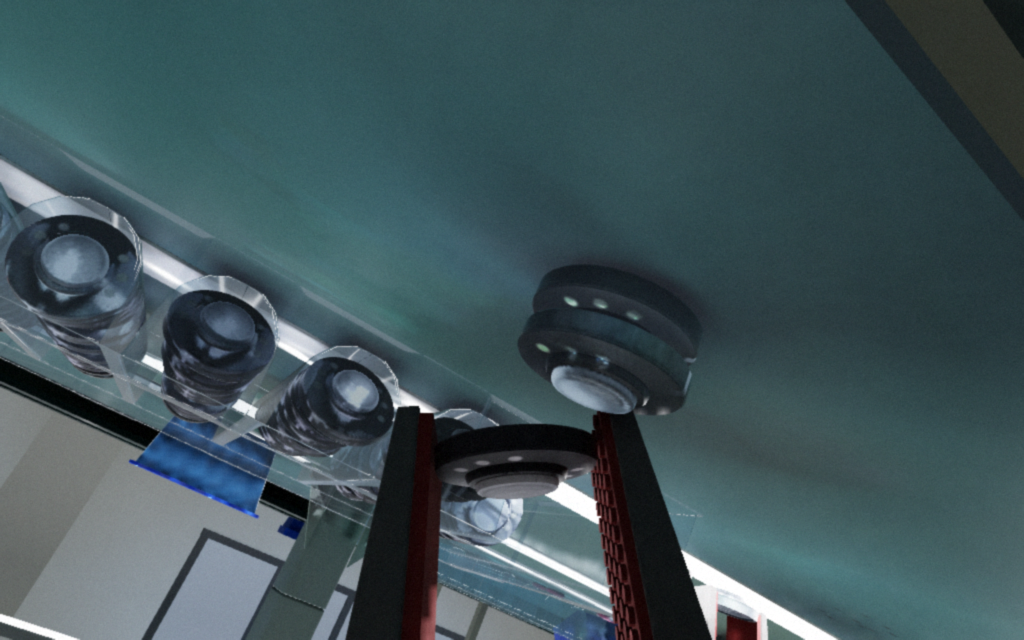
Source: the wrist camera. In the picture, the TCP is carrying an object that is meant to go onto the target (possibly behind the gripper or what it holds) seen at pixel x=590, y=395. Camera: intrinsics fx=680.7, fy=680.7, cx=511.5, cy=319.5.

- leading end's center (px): (514, 447)
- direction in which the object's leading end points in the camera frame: [-0.06, -0.90, 0.42]
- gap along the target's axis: 11.9 mm
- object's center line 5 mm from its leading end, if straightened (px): (506, 468)
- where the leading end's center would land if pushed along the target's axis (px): (534, 399)
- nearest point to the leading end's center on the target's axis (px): (571, 449)
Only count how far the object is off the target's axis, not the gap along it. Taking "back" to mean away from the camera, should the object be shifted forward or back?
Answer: forward
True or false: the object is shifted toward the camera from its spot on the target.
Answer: False
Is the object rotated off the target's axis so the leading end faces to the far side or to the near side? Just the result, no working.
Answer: far side
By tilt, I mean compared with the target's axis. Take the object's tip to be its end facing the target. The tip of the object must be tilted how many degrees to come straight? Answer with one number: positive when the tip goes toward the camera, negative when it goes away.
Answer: +2°
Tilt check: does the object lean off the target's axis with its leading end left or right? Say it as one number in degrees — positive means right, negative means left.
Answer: -25
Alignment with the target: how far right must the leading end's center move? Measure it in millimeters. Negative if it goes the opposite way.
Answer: +11.0
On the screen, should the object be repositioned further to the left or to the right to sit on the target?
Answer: It should be repositioned further to the right.
